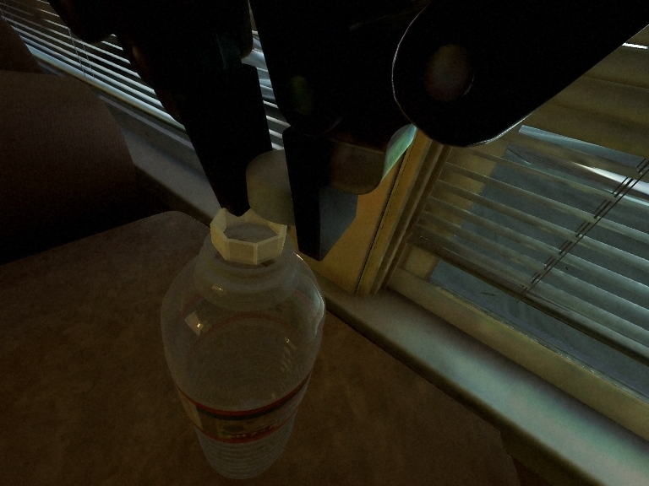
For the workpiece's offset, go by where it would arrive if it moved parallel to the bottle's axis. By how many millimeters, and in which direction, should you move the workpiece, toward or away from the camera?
6.4 mm toward the camera

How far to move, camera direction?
6.4 mm toward the camera.

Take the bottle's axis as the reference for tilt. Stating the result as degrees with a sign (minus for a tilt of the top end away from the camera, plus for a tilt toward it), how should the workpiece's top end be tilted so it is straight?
-3.4°

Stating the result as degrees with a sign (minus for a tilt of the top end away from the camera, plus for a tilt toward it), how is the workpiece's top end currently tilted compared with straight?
+3.4°

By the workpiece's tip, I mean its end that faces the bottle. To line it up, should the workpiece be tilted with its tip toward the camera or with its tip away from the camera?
Tilt it 3.4° with its tip toward the camera.

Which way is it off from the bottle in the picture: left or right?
Right

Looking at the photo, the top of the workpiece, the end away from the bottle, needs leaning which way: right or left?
right
